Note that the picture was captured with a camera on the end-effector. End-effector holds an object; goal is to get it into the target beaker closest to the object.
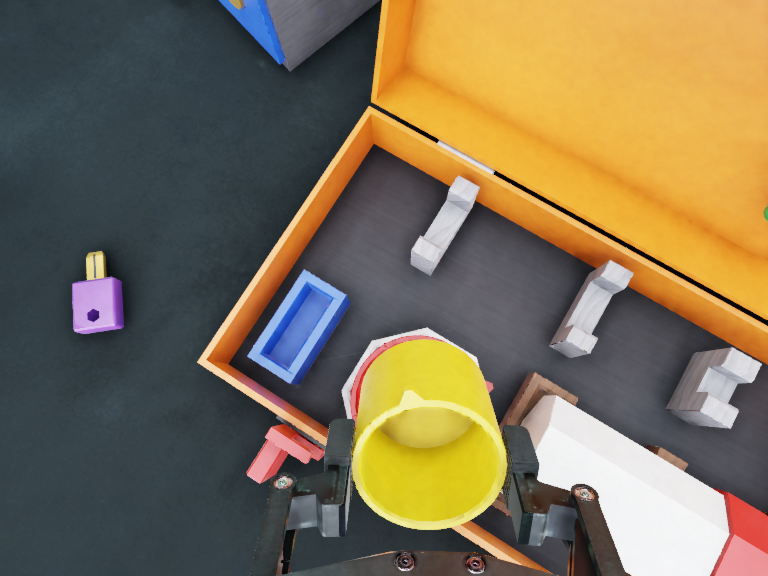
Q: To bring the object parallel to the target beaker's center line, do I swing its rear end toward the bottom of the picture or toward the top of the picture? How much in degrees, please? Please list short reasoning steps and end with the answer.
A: Leading end at [423, 396]
30 mm back along its center line: [427, 443]
If it were straight, that would be at [427, 396]
The difference has a component of 47.7 px toward the bottom of the picture
At about 3.12 px/mm, that's 47.7 / 3.12 = 15.3 mm
Its rear end leans asin(15.3 / 30) = 31° that way, so its leading end points toward the top of the picture
Answer: 31° up
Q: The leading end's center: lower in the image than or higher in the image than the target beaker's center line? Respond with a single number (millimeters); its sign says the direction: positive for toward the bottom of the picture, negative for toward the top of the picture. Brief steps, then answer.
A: Leading end at [423, 396], target beaker at [417, 402]
Gap along the axis ≈ 18.5 mm
Pushed straight in, it lands at [421, 396]
Its miss has a component of 6.4 px toward the top of the picture
Scale that way ≈ 2.46 px/mm
Offset = 6.4 / 2.46 = 2.6 mm
Answer: -2.6
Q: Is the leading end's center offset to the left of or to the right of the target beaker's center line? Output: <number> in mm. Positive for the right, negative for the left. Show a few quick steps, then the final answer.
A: Leading end at [423, 396], target beaker at [417, 402]
Gap along the axis ≈ 18.5 mm
Pushed straight in, it lands at [421, 396]
Its miss has a component of 3.8 px to the right
Scale that way ≈ 2.41 px/mm
Offset = 3.8 / 2.41 = 1.6 mm
Answer: 1.6
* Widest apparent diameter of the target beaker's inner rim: 126 px
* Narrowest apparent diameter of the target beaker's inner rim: 120 px
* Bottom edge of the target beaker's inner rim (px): [418, 467]
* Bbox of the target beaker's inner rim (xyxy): [357, 341, 478, 465]
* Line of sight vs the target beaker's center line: 2°
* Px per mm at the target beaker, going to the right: 2.4
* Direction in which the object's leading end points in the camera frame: [0.03, -0.33, 0.94]
